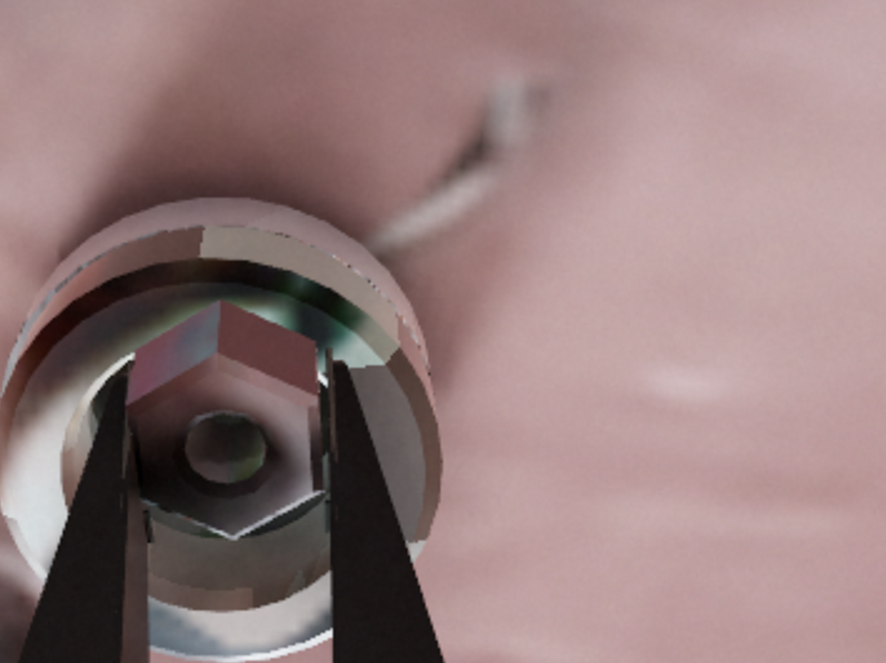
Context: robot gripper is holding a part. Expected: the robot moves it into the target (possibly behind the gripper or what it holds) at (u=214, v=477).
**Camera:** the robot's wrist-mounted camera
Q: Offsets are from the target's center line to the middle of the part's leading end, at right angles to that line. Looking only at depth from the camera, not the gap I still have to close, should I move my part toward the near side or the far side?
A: Toward the far side.
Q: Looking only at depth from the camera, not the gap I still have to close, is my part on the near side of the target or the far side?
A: It's on the near side.
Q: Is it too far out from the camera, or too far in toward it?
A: Too far in toward the camera, 11.4 mm.
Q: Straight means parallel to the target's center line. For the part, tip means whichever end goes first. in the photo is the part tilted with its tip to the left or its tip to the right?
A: left
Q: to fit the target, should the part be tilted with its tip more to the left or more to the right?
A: right
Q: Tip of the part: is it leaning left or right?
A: Left.
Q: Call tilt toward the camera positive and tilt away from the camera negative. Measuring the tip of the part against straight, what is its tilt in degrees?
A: +5°
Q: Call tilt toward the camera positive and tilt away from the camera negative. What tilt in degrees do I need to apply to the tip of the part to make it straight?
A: -5°
